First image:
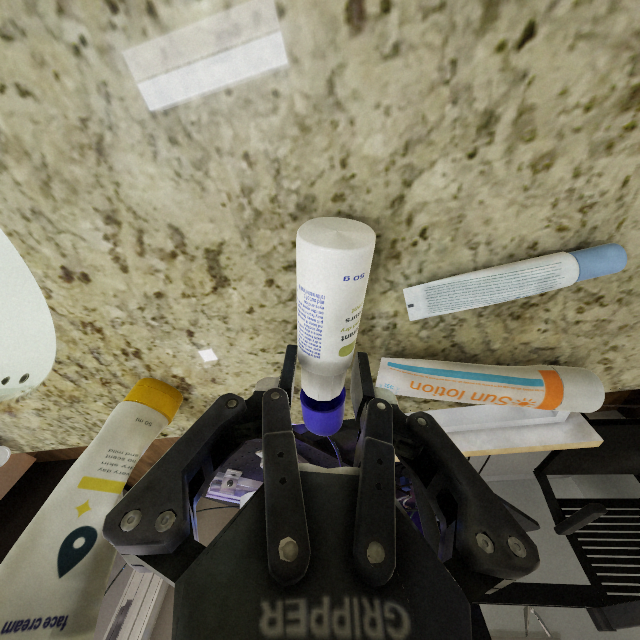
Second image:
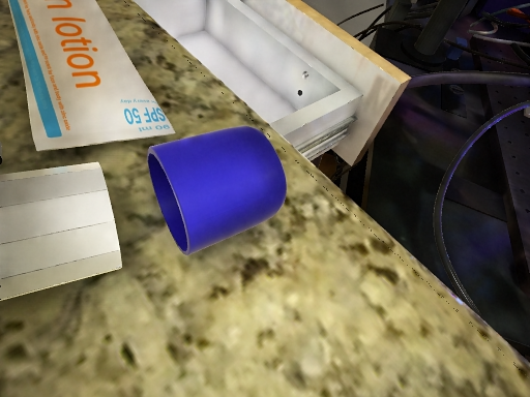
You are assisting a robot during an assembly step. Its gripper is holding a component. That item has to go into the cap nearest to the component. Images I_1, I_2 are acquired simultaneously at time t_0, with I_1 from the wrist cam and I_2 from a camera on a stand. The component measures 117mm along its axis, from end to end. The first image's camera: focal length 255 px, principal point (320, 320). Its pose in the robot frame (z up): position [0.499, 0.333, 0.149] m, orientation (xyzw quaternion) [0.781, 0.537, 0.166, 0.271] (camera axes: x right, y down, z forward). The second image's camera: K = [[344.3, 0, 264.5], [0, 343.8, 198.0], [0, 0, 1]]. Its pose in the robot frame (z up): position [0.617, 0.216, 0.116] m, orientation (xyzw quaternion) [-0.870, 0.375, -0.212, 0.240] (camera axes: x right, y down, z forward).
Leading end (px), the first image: (322, 381)
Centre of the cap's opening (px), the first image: (322, 393)
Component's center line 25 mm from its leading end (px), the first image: (324, 361)
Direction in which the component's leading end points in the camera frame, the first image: [-0.05, 0.74, 0.67]
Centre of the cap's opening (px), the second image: (167, 203)
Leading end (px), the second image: (109, 216)
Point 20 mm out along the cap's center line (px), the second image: (103, 224)
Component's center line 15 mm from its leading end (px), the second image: (52, 227)
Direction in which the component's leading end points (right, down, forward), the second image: [0.87, -0.20, 0.46]
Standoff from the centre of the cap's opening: 17.6 mm
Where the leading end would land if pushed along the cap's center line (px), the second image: (166, 197)
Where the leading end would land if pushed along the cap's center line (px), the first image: (322, 396)
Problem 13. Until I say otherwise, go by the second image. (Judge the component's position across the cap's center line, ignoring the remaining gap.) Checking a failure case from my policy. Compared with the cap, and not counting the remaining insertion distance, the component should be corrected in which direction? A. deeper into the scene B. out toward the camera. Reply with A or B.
A
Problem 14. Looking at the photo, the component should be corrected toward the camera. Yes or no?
No
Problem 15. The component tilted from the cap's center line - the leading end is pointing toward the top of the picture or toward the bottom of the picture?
Down
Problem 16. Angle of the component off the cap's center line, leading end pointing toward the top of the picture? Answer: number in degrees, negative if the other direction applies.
-7
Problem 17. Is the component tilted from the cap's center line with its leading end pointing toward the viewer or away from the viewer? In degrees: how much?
2 degrees away
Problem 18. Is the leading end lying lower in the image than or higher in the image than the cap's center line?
Higher
